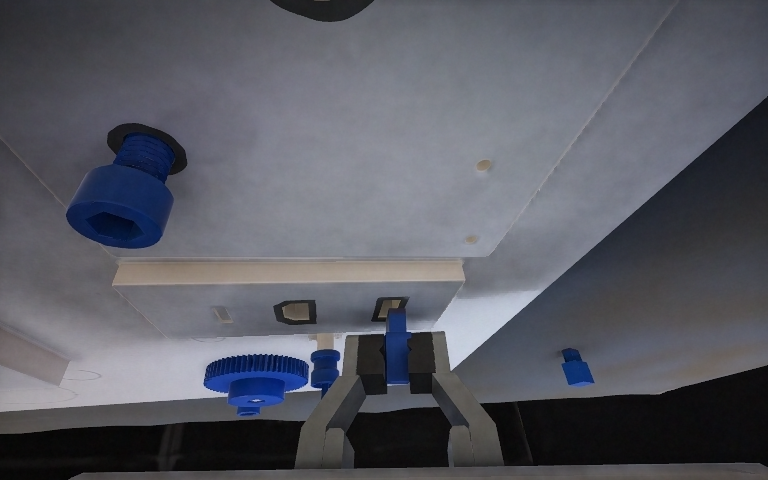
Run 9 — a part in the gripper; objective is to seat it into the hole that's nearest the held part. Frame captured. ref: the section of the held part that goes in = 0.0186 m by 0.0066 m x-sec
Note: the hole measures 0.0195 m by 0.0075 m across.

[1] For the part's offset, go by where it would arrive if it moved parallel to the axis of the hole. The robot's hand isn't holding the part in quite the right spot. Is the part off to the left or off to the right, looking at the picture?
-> It's off to the right.
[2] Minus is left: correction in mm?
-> -2.2 mm
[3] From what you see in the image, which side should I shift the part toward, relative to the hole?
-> The left
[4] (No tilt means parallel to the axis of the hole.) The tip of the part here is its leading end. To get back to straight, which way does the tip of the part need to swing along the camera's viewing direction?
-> Away from the camera
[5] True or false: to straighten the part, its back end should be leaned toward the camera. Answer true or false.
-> true
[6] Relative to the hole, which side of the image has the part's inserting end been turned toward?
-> Right
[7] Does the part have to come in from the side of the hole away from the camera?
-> Yes
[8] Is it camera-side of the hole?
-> No.
